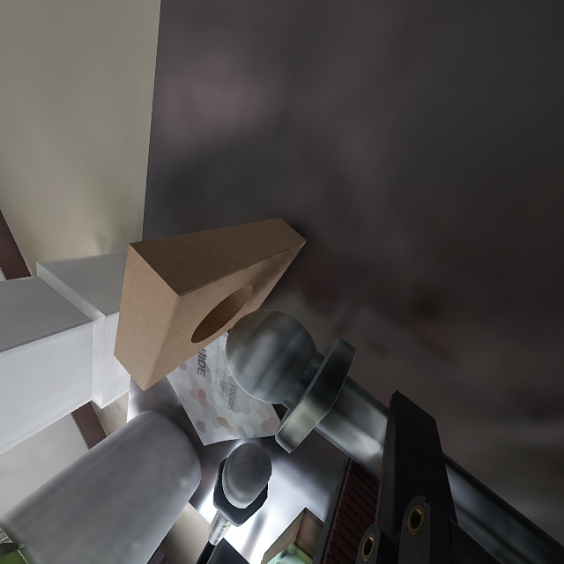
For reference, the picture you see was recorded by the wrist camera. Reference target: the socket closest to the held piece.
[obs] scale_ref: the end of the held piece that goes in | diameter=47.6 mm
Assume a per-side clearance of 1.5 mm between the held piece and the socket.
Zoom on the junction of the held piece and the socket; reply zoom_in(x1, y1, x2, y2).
zoom_in(90, 210, 420, 540)
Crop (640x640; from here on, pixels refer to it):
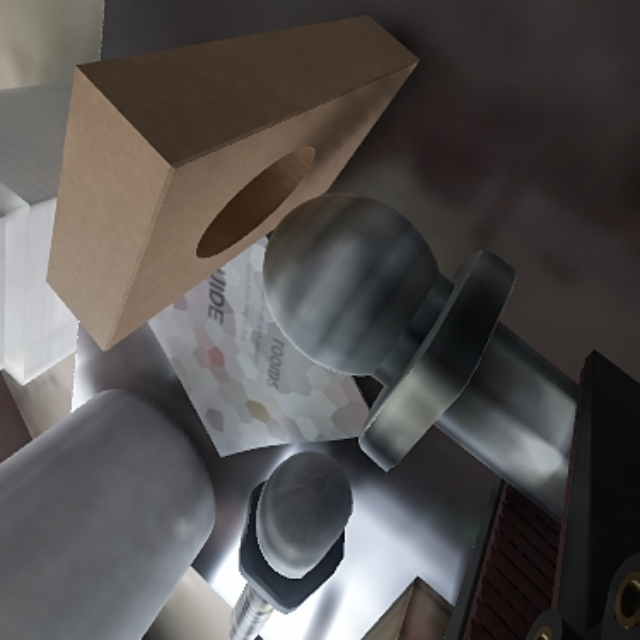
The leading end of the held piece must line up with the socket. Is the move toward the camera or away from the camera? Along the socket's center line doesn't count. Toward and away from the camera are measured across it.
toward
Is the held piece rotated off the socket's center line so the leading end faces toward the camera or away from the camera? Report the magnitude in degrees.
7 degrees away
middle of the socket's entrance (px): [260, 202]
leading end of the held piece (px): [283, 223]
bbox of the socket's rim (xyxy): [196, 146, 315, 258]
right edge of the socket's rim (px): [315, 151]
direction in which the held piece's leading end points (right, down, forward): [-0.80, -0.55, 0.25]
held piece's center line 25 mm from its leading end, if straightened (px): [333, 274]
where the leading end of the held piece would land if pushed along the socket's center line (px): [266, 205]
